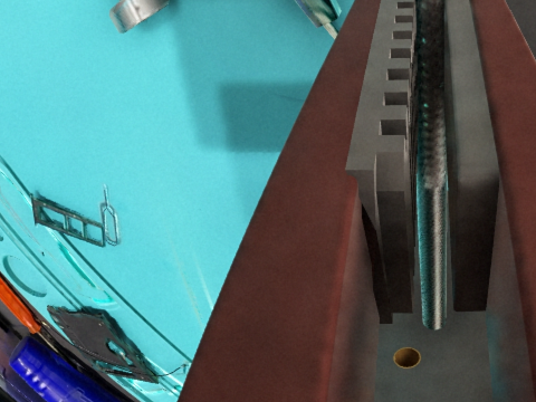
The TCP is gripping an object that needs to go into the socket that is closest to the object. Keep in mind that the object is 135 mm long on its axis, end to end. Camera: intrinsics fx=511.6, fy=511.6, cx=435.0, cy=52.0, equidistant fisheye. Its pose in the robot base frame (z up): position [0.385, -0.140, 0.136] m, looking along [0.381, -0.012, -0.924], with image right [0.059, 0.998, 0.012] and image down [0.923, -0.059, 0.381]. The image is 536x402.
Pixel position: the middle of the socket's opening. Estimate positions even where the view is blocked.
(407, 357)

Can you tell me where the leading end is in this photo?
(434, 322)

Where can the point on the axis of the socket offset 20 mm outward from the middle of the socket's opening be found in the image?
(401, 310)

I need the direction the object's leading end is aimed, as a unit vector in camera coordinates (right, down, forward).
[0.01, 0.88, 0.47]

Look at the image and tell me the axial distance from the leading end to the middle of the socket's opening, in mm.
15.3 mm

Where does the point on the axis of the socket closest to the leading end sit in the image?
(403, 322)

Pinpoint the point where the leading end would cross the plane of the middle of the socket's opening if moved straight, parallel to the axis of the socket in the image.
(435, 357)

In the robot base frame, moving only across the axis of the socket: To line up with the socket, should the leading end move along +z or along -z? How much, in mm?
0.0 mm

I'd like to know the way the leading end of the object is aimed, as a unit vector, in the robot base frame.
[0.99, -0.05, -0.10]

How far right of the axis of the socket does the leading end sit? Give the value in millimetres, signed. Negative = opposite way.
7.1

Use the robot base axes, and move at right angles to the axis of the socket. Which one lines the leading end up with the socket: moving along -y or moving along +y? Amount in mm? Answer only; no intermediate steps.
-y, 7.2 mm

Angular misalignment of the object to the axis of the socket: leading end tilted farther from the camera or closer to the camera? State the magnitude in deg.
Farther, 6°
